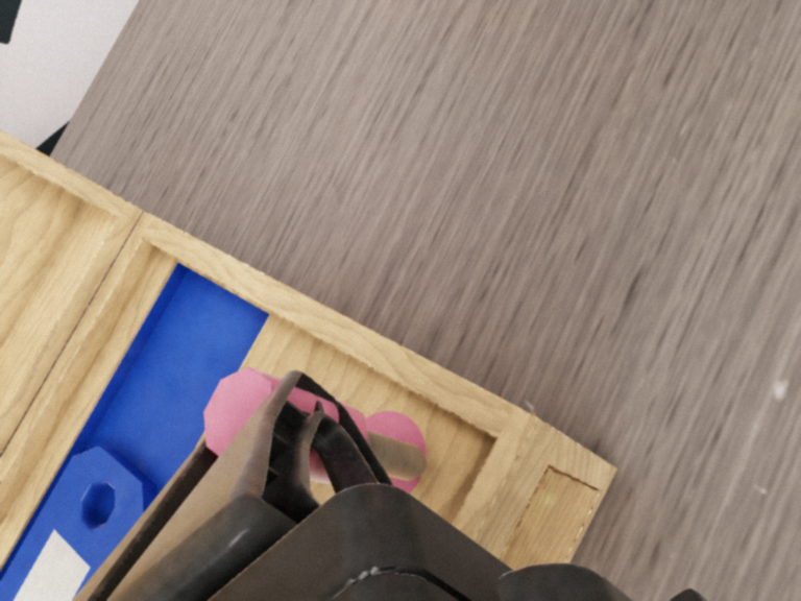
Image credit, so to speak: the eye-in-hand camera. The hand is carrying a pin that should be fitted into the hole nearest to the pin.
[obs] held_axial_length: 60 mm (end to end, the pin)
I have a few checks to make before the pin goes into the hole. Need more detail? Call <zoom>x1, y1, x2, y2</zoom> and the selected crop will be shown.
<zoom>350, 370, 570, 590</zoom>
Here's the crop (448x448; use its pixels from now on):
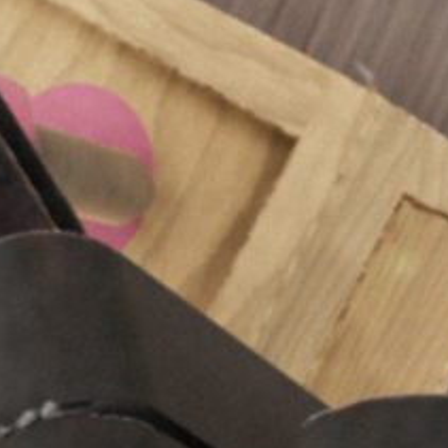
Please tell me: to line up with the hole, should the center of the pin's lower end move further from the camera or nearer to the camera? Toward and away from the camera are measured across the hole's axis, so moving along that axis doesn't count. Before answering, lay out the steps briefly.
Leading end at [136, 193], hole at [68, 177]
Gap along the axis ≈ 1.4 mm
Pushed straight in, it lands at [142, 194]
Its miss has a component of 75.4 px nearer to the camera
Scale that way ≈ 7.71 px/mm
Offset = 75.4 / 7.71 = 9.8 mm
=> further
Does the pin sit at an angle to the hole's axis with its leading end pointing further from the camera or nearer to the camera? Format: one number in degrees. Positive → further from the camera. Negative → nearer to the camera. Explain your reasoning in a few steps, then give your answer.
Leading end at [136, 193]
10 mm back along its center line: [90, 179]
If it were straight, that would be at [95, 179]
The difference has a component of 5.6 px further from the camera
At about 8.23 px/mm, that's 5.6 / 8.23 = 0.7 mm
Its back end leans asin(0.7 / 10) = 4° that way, so its leading end points nearer to the camera
=> -4
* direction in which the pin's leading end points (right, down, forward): [0.51, 0.31, 0.80]
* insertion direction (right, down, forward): [0.45, 0.32, 0.83]
